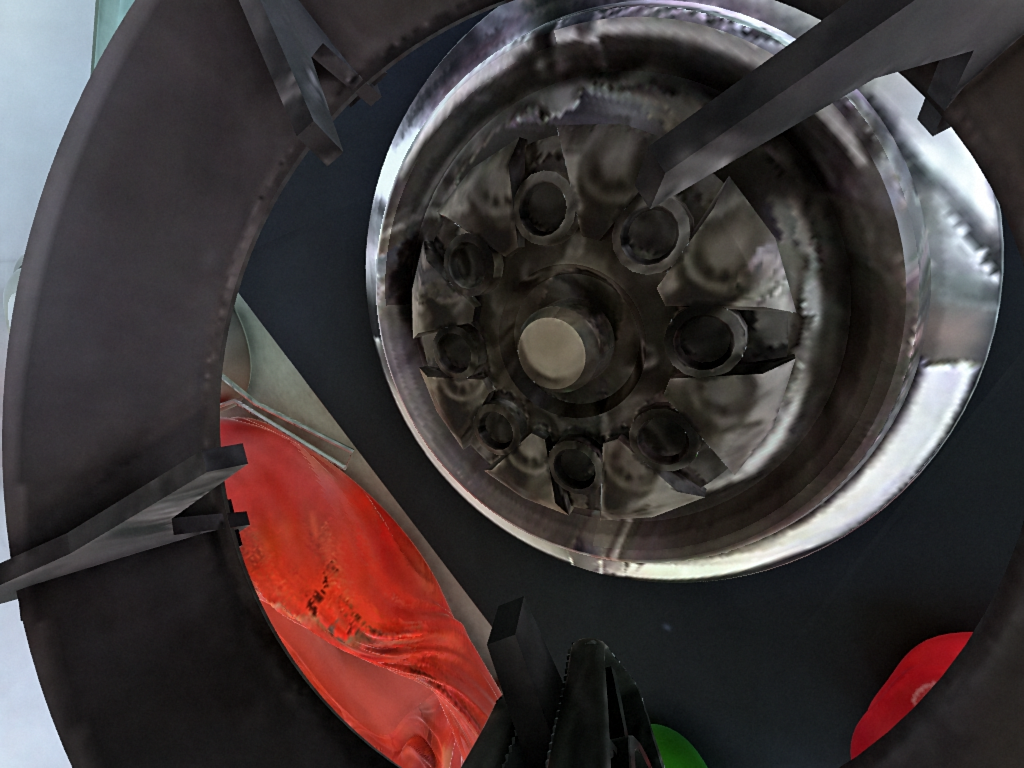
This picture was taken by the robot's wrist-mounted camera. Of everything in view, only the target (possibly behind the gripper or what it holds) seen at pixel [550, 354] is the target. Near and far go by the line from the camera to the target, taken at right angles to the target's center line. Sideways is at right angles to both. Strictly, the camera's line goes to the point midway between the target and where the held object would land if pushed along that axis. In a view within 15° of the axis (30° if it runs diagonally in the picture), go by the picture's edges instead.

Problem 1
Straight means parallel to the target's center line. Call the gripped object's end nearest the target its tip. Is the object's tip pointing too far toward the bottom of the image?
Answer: Yes

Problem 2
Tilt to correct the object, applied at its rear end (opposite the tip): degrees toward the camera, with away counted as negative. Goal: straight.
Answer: -17°

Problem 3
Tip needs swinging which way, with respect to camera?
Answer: Toward the camera.

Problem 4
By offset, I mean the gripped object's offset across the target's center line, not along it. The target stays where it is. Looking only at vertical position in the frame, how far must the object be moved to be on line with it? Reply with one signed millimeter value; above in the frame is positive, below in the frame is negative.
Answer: -2.1 mm

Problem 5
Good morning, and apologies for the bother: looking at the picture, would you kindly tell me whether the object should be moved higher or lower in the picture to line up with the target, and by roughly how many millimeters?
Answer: Lower, by 2.1 mm

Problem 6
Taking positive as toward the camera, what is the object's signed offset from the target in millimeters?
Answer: +5.8 mm

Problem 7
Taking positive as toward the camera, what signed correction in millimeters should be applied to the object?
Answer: -5.8 mm
